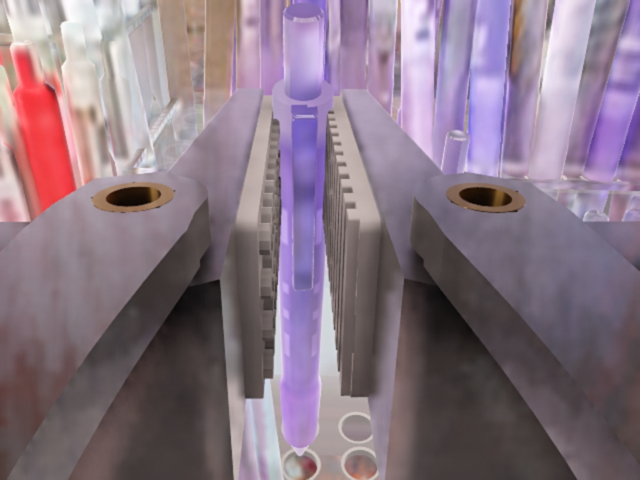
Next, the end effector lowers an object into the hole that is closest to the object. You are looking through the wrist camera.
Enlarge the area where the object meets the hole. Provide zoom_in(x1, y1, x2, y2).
zoom_in(210, 320, 370, 480)
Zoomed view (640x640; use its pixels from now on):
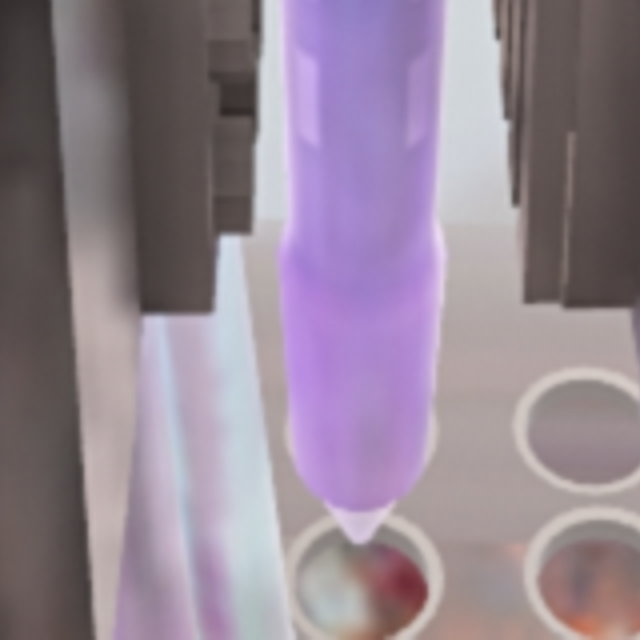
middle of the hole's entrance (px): (362, 578)
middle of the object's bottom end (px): (359, 537)
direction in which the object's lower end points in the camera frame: [-0.03, 0.70, 0.71]
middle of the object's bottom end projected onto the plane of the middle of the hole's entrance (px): (359, 612)
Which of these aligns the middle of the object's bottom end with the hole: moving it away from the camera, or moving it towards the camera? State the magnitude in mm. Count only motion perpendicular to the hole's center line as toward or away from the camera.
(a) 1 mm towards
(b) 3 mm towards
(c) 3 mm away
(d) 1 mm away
c
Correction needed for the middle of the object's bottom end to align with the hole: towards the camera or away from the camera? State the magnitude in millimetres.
3 mm away
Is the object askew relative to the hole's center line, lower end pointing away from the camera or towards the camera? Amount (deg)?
11° away
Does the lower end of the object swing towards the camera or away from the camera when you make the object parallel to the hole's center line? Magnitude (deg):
11° towards
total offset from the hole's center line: 3 mm
